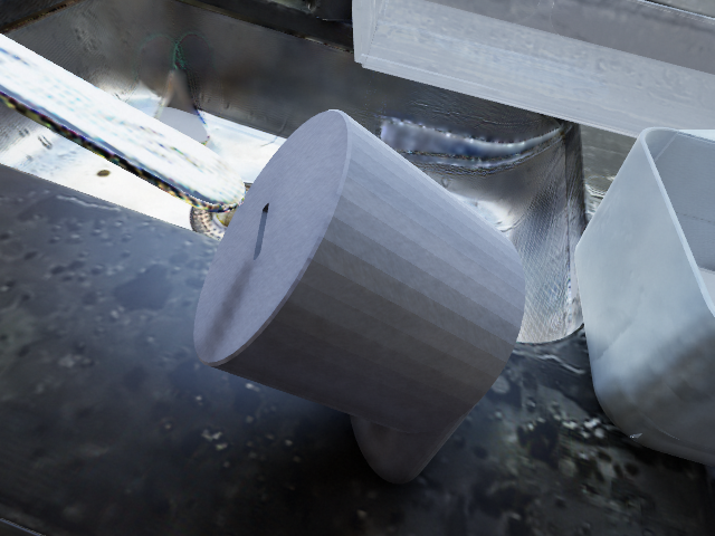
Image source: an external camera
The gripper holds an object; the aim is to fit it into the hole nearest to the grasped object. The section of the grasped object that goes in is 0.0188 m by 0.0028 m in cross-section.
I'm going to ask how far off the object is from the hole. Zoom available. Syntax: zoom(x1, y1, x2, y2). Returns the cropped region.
zoom(0, 0, 400, 400)
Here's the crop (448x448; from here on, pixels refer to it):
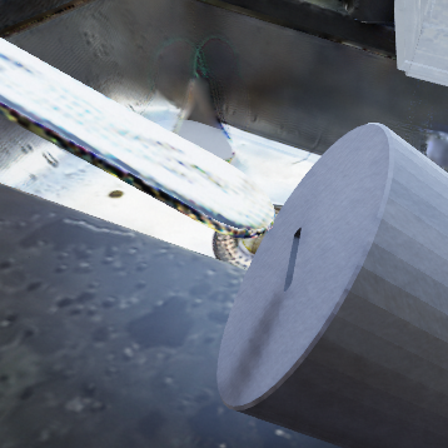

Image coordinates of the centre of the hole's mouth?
(292, 257)

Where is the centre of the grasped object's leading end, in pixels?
(273, 224)

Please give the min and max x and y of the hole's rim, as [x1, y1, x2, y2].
[283, 227, 301, 291]

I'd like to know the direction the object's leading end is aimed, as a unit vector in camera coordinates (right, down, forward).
[0.80, 0.44, 0.41]

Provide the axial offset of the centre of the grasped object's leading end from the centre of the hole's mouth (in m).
0.008 m

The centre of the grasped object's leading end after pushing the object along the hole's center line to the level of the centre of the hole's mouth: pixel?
(305, 242)

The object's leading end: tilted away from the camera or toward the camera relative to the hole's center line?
toward

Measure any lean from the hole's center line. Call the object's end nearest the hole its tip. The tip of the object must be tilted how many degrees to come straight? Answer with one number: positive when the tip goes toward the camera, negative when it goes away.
-5°

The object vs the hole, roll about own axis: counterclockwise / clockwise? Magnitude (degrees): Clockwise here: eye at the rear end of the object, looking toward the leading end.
clockwise, 1°
